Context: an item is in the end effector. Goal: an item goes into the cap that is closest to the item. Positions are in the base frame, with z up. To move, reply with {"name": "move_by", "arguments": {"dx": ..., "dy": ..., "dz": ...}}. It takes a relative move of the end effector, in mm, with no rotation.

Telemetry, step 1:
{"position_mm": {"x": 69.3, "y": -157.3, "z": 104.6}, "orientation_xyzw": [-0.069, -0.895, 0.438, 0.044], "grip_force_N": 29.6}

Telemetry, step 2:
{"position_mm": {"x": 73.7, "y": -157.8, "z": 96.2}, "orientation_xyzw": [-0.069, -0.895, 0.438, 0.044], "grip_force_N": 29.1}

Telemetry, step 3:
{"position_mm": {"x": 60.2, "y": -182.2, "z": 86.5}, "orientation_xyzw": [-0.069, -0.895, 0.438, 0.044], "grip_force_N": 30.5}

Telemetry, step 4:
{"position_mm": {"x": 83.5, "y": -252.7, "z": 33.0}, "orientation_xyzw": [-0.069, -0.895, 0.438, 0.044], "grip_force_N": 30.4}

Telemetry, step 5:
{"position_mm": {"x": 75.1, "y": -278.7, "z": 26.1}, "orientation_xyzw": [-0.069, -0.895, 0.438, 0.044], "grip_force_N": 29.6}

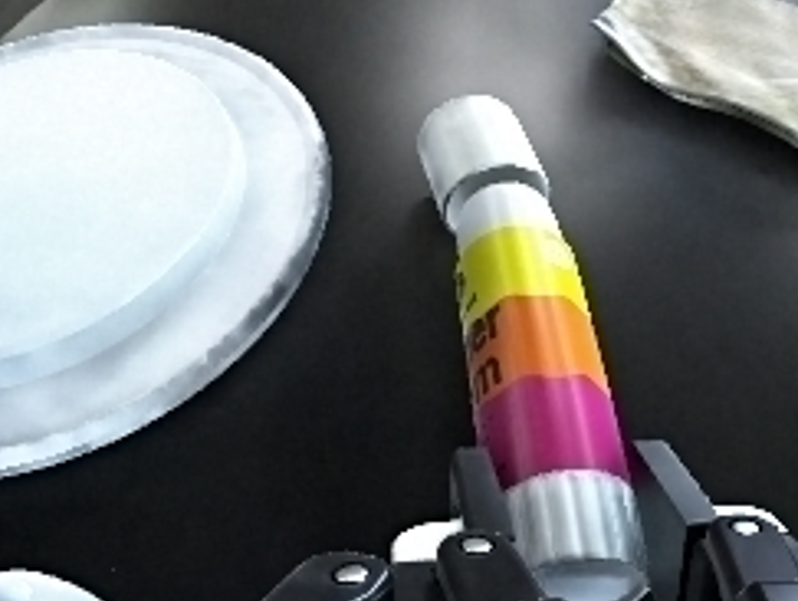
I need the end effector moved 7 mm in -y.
{"name": "move_by", "arguments": {"dx": 0.0, "dy": -7.0, "dz": 0.0}}
